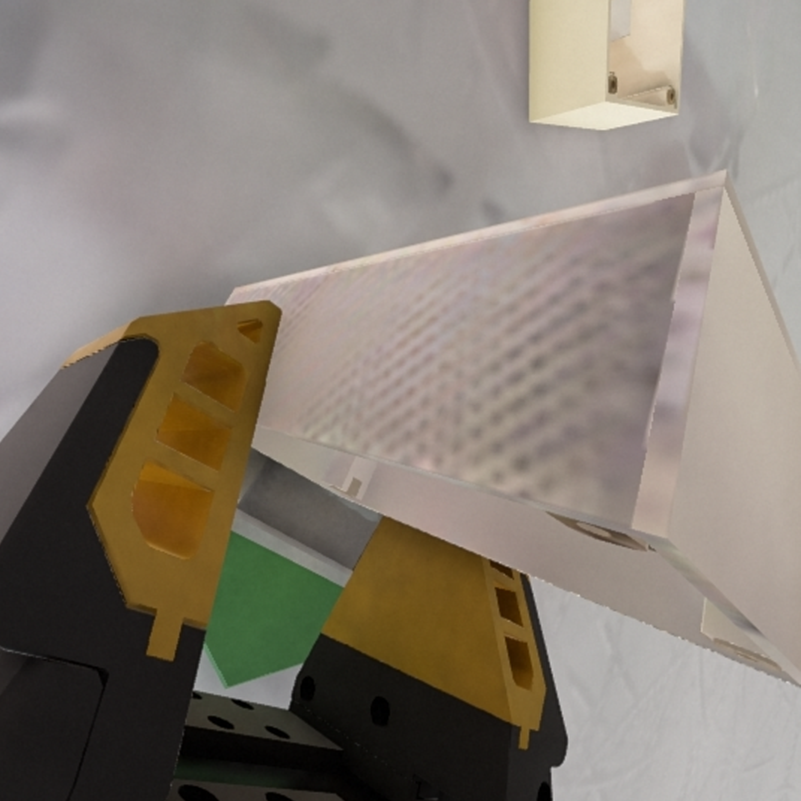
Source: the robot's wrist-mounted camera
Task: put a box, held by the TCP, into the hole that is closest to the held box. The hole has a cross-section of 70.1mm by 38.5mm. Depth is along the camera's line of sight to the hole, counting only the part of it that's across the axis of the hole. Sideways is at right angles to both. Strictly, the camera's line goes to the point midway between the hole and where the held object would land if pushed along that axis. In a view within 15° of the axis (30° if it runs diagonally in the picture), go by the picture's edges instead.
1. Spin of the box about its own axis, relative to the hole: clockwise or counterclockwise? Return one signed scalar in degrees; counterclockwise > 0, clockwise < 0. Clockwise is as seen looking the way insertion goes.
+3
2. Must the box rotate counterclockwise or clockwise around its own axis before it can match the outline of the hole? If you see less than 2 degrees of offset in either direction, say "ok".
Clockwise
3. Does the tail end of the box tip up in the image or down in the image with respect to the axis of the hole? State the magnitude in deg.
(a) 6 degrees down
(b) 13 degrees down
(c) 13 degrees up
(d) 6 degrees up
d
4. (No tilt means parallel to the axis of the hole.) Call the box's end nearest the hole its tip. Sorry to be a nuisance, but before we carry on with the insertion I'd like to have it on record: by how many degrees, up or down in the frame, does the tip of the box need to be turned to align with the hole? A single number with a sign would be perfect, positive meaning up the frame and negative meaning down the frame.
+6°
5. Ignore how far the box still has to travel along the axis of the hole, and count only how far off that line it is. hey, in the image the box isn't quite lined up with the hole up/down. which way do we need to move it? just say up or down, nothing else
down
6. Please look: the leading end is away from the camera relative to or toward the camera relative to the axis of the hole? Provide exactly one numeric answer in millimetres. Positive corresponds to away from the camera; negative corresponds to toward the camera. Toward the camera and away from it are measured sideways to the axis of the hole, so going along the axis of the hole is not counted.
-42
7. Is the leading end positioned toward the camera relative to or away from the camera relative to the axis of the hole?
Toward
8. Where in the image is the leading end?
(291, 399)
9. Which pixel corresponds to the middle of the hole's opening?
(338, 504)
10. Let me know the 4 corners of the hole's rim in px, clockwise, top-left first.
(301, 407), (420, 496), (369, 586), (231, 513)
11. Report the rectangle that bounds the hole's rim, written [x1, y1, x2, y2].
[231, 407, 420, 586]
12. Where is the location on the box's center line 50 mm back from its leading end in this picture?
(409, 427)
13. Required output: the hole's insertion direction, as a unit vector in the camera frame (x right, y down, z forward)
[-0.53, -0.12, 0.84]
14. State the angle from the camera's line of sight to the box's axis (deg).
32 degrees
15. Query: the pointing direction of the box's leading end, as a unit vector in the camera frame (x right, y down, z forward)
[-0.57, -0.02, 0.82]
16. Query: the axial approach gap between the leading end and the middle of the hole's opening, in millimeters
5 mm
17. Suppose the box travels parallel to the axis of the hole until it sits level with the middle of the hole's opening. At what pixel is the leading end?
(283, 395)
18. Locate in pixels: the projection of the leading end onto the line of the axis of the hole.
(346, 510)
